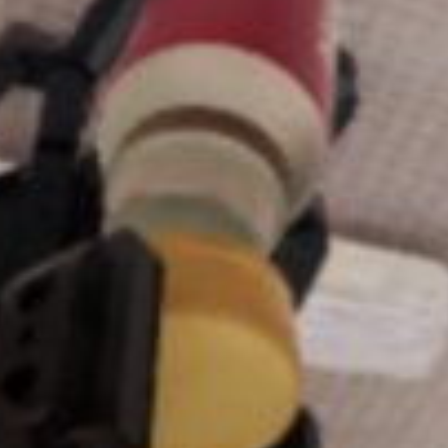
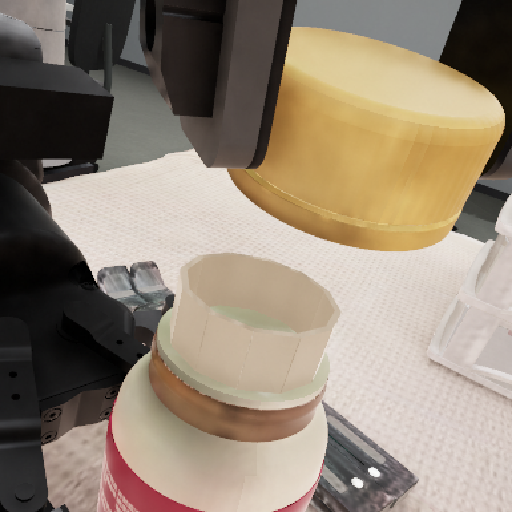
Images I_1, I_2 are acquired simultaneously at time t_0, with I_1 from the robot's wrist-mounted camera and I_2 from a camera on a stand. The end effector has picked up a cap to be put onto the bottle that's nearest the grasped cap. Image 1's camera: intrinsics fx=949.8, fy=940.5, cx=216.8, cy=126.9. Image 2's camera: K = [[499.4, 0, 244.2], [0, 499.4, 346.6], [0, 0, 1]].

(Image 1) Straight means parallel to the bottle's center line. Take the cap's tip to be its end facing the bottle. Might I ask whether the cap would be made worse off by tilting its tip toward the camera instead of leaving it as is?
No

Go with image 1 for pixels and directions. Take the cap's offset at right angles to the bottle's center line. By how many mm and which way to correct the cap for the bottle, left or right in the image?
1.5 mm left

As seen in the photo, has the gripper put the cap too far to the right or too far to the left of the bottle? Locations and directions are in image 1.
It has put it too far to the right.

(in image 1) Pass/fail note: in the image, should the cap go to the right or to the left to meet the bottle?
To the left

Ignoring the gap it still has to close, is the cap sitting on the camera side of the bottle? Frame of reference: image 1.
Yes

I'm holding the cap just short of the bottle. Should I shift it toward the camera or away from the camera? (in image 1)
I should shift it away from the camera.

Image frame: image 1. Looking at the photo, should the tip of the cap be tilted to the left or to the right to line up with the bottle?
To the right.
